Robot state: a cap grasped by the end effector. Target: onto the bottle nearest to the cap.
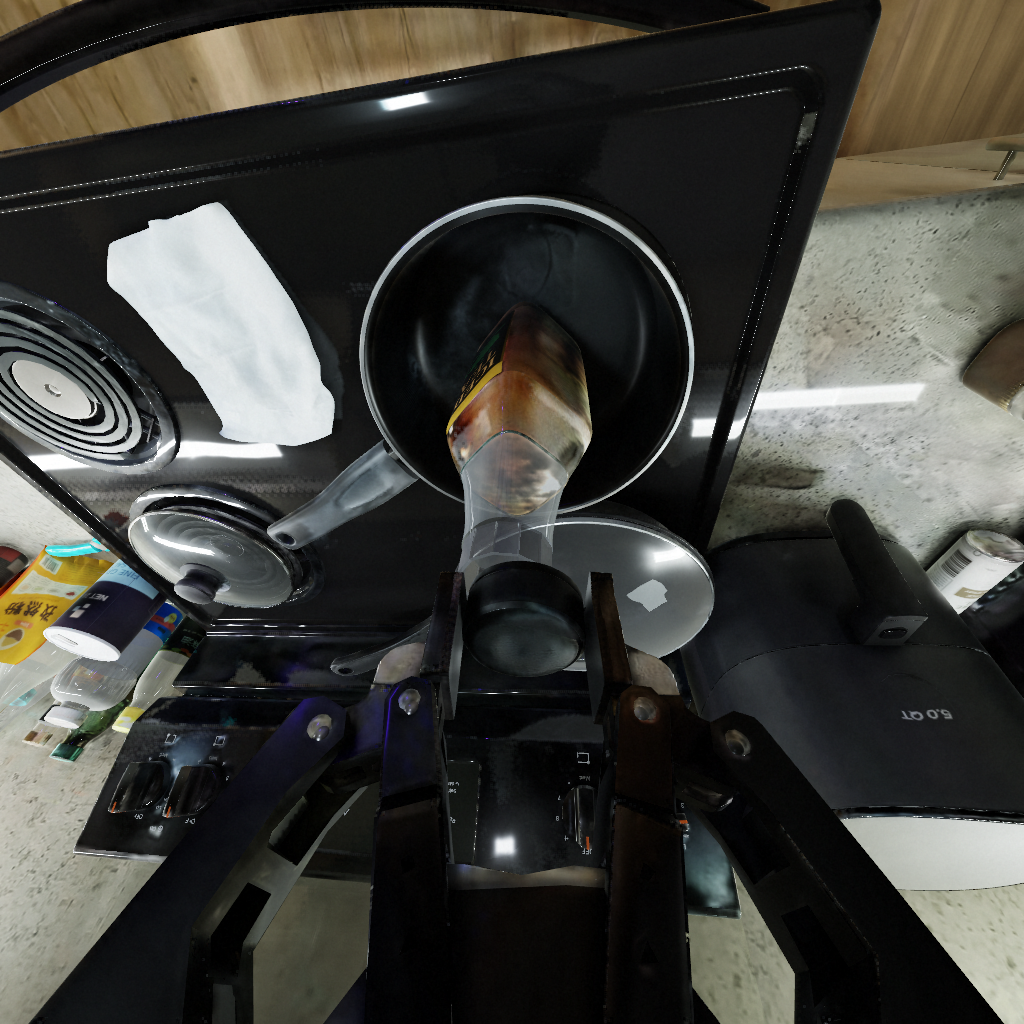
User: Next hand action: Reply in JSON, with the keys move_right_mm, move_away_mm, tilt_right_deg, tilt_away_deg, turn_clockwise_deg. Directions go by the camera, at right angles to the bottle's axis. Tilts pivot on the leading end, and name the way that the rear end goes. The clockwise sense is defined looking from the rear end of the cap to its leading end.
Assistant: {"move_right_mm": -8.1, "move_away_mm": 0.4, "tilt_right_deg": 0, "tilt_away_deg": 8, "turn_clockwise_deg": 0}
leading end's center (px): [525, 598]
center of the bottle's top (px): [504, 583]
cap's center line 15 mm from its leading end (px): [524, 634]
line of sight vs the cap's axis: 48°
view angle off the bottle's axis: 54°
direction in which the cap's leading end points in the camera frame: [0.06, -0.59, 0.81]
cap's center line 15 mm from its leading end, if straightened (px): [523, 637]
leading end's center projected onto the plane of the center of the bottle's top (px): [526, 584]
